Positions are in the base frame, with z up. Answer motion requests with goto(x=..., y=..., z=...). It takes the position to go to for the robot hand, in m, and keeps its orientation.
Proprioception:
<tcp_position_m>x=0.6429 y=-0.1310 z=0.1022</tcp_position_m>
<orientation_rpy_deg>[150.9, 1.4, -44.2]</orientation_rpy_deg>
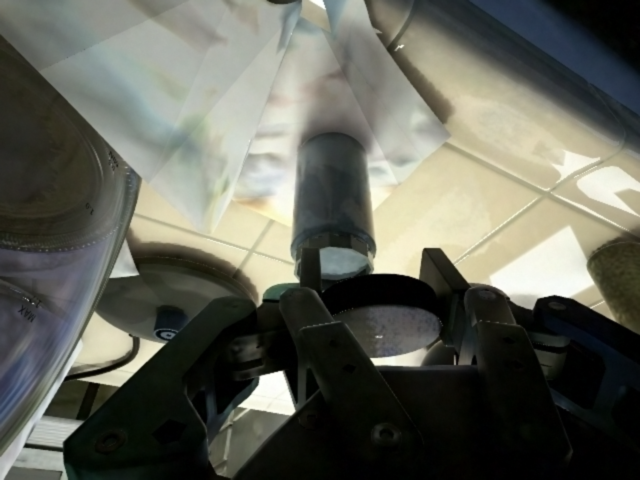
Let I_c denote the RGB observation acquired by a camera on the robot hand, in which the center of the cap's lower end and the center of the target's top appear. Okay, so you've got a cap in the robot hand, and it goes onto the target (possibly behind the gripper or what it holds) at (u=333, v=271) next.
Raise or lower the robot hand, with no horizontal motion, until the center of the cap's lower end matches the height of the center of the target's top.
goto(x=0.6429, y=-0.1310, z=0.0672)
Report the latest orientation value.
[150.9, 1.4, -44.2]
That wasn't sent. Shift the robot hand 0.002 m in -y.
goto(x=0.6429, y=-0.1330, z=0.1022)
